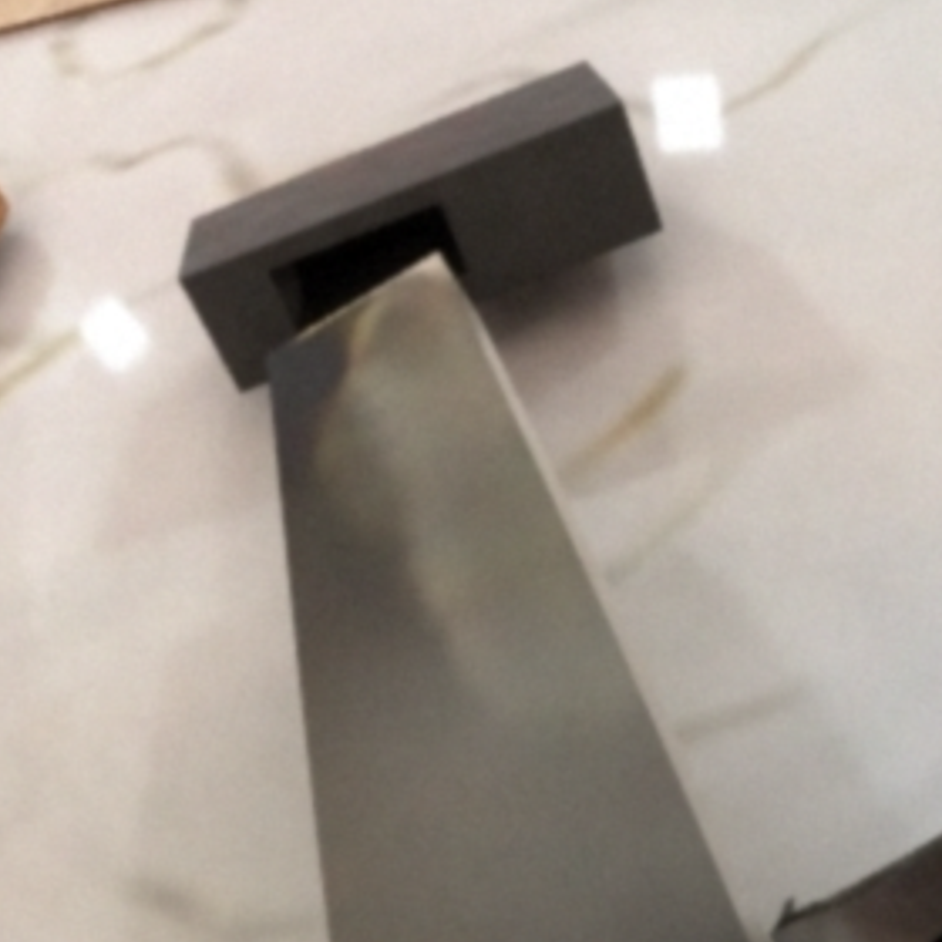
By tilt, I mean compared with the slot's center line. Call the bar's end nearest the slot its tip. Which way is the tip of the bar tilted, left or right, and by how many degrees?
Left, 5 degrees
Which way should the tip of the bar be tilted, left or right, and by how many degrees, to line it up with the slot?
Right, 5 degrees
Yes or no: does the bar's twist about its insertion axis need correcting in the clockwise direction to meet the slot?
Yes
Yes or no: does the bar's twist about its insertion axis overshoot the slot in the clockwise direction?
No
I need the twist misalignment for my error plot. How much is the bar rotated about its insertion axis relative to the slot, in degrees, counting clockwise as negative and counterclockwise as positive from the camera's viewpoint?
9°
